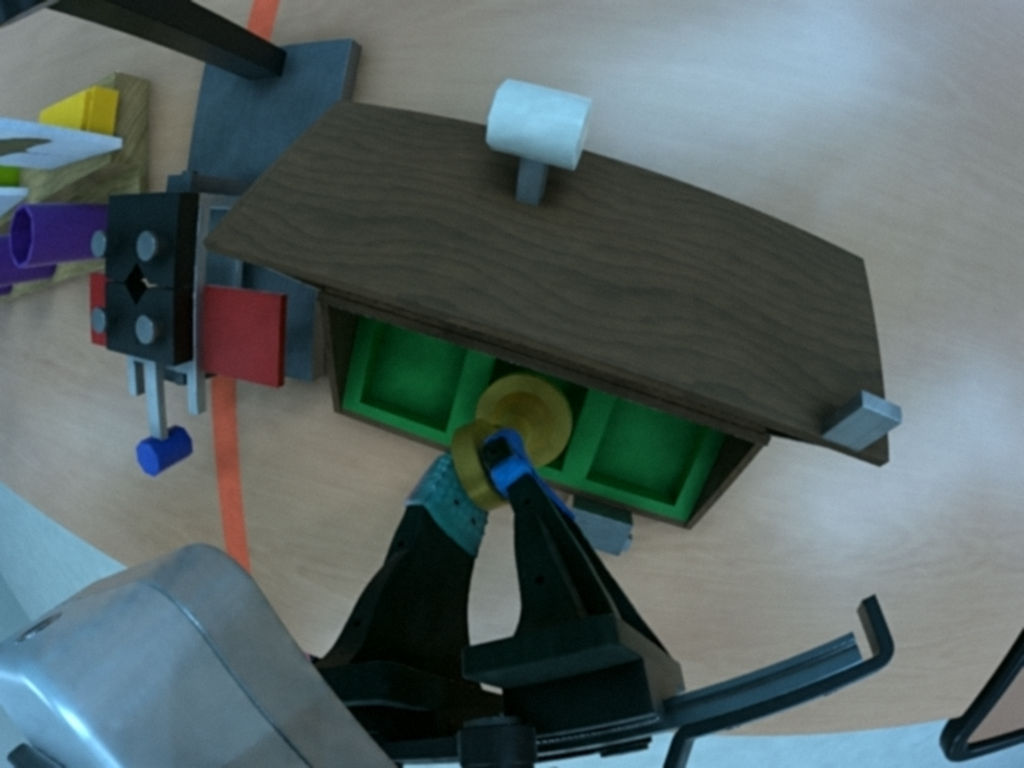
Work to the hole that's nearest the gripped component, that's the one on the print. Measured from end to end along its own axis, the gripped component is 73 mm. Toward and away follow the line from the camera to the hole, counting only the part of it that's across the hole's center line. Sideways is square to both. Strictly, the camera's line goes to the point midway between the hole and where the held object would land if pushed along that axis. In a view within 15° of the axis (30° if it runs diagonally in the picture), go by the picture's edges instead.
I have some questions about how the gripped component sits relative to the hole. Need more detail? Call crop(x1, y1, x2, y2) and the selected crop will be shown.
crop(430, 320, 690, 580)
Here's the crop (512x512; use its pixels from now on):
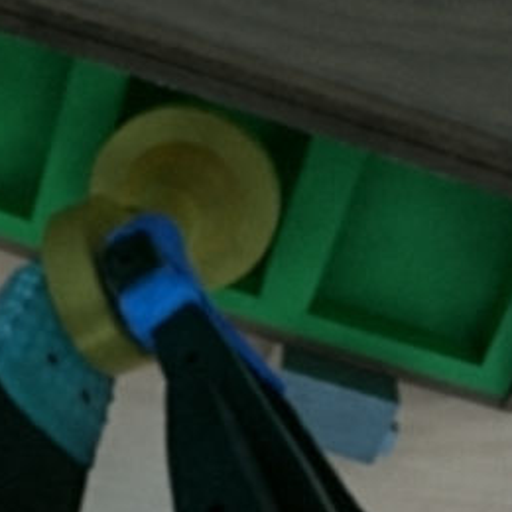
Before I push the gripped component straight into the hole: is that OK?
Not yet. Swing the gripped component's back end 5.3 deg right and 2.4 deg away from the camera, pivoting on its leading end. Shift the gripped component 1.9 mm toward the camera. Then push it straight in.
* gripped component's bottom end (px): (186, 195)
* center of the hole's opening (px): (195, 181)
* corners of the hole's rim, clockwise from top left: (126, 56), (323, 120), (259, 299), (75, 238)
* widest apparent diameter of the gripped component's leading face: 188 px
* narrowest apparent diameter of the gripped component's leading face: 178 px
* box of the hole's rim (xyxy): [75, 56, 323, 299]
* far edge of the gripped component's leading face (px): (152, 275)
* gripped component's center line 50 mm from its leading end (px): (125, 267)
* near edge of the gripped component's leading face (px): (222, 110)
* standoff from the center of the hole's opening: 4.7 mm
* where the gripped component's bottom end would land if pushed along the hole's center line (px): (189, 188)
